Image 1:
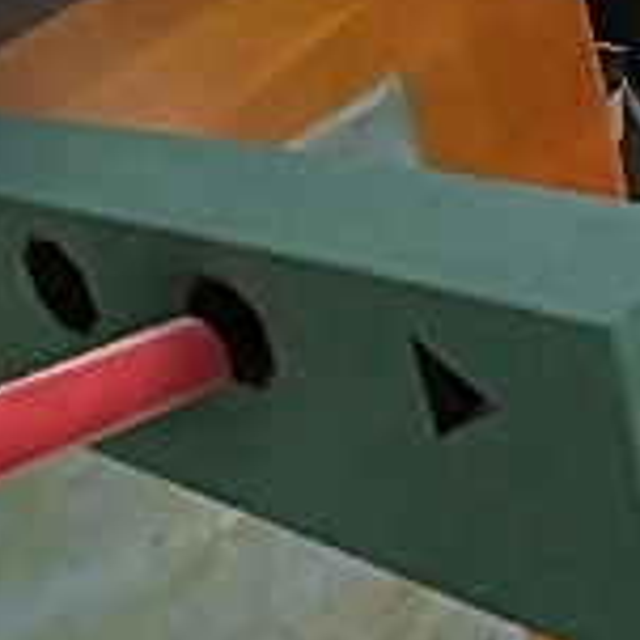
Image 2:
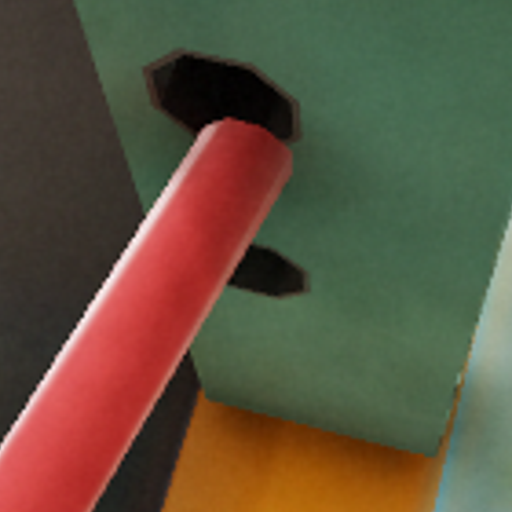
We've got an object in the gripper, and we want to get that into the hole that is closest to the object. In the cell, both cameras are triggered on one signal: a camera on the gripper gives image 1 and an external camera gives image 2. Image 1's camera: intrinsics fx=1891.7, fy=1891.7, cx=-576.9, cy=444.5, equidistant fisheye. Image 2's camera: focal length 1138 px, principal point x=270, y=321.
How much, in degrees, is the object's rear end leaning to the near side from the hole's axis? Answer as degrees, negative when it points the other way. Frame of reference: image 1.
5
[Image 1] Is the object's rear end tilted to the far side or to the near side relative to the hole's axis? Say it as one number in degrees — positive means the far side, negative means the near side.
-5
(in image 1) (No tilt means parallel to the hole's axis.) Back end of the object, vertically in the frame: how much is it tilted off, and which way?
7°, up
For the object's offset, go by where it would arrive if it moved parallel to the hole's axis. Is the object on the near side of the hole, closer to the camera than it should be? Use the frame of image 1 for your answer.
No
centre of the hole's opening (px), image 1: x=230, y=332
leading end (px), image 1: x=205, y=350
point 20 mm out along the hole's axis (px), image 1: x=96, y=423
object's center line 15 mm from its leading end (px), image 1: x=104, y=399
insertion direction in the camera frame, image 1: [0.86, -0.50, 0.11]
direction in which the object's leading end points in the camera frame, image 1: [0.91, -0.38, 0.17]
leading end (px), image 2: x=250, y=146
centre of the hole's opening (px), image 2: x=223, y=104
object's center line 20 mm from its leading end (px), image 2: x=155, y=326
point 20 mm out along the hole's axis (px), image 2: x=155, y=300
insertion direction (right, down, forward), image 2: [0.27, -0.89, 0.35]
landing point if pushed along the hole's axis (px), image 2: x=253, y=136
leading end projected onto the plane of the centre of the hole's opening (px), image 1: x=212, y=345
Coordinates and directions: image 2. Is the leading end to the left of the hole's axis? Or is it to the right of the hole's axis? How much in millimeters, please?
3.6 mm right
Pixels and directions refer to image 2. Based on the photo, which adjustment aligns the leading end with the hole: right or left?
left
